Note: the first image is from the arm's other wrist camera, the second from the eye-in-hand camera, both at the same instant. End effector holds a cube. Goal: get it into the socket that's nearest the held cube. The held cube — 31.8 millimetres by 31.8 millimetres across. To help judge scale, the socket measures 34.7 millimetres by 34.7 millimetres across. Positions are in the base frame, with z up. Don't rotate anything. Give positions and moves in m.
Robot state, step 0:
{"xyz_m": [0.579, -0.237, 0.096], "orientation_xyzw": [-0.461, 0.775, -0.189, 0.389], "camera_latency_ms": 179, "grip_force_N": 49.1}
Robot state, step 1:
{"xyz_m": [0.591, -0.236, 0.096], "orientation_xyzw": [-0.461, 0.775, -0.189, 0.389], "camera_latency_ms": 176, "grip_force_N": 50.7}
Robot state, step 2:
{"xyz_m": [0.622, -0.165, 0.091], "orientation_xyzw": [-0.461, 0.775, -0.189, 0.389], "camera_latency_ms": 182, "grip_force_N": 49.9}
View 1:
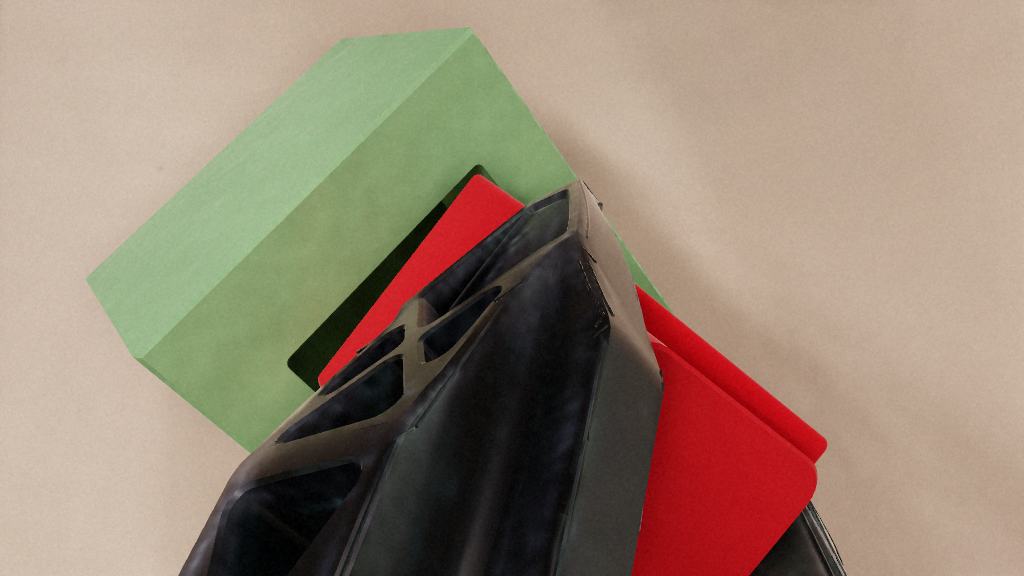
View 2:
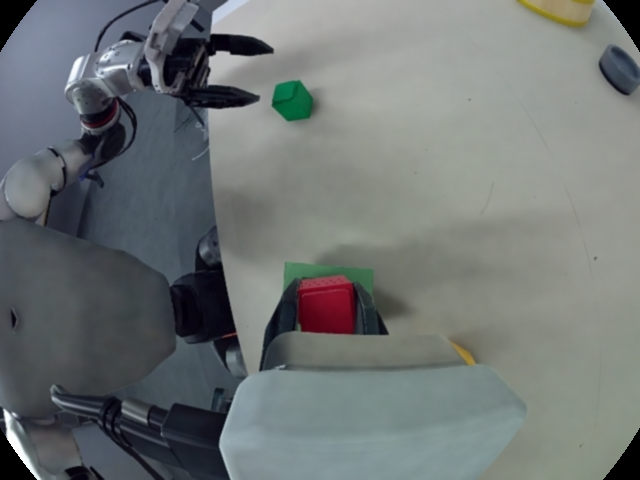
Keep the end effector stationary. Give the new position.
[0.622, -0.165, 0.091]

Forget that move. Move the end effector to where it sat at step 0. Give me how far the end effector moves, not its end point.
[-0.043, -0.072, 0.005]

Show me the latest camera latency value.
182 ms
